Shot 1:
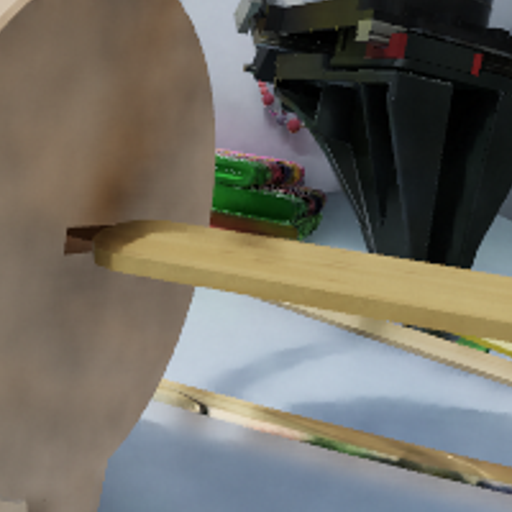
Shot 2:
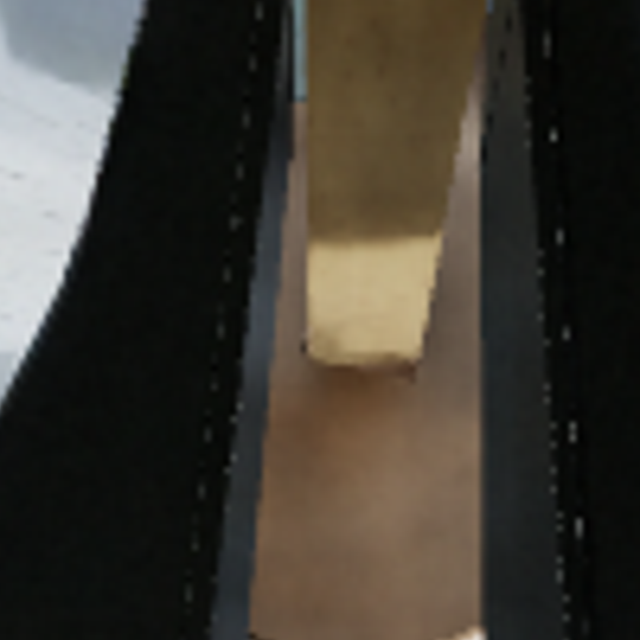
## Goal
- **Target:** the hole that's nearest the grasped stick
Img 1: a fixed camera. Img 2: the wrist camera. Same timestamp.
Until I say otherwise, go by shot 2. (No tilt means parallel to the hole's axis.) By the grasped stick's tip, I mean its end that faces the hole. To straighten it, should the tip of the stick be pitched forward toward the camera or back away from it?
The tip should be pitched forward toward the camera.
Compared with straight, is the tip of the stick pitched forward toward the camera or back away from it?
The tip is pitched back away from the camera.
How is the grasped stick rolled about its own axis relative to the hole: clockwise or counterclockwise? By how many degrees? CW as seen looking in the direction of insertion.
15° counterclockwise
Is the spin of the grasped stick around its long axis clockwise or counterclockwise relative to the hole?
Counterclockwise
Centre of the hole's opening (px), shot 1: x=96, y=238
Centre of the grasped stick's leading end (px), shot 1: x=102, y=237
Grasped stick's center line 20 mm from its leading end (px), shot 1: x=281, y=268
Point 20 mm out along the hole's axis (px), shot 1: x=271, y=278
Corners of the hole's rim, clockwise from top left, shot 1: x=67, y=227, x=127, y=224, x=123, y=248, x=63, y=255
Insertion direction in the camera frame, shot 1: [-0.97, -0.21, 0.11]
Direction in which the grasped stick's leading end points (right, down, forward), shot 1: [-0.98, -0.17, 0.12]
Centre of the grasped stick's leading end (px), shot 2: x=364, y=354
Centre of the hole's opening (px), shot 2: x=360, y=353
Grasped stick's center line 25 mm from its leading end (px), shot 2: x=369, y=291
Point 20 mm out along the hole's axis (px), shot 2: x=366, y=294
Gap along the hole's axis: 1 mm
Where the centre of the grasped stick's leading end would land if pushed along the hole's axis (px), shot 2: x=364, y=357
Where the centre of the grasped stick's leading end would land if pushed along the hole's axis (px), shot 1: x=95, y=236
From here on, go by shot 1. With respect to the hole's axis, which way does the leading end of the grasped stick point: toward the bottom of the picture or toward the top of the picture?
Down
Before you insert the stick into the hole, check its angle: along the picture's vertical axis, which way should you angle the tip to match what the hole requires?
Up
